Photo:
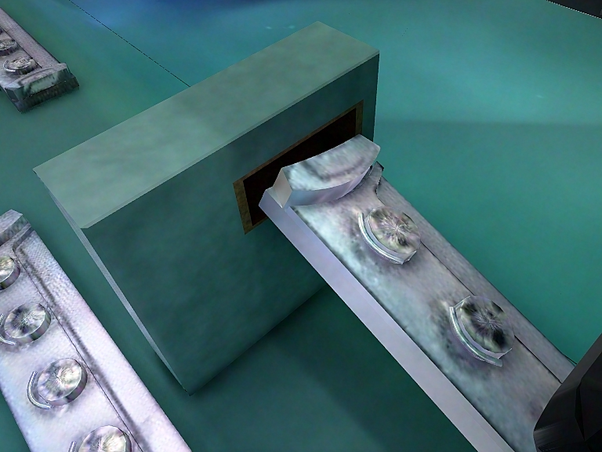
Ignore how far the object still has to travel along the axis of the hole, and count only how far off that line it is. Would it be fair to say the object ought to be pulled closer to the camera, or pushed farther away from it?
pushed
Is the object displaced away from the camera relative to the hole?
No
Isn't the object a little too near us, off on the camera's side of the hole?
Yes
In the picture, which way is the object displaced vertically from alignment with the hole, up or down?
Up
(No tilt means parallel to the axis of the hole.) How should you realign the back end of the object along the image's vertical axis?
Tilt it up
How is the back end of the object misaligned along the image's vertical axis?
Tilted down
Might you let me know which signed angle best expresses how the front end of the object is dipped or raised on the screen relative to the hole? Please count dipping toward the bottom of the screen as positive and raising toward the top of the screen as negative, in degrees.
-10°
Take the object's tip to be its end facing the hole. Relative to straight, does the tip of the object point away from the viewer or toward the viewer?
toward
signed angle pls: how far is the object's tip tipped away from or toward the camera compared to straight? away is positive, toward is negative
-14°
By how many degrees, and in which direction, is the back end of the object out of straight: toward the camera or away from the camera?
14°, away from the camera
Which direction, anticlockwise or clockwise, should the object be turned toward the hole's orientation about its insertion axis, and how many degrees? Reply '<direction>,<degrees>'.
anticlockwise,17
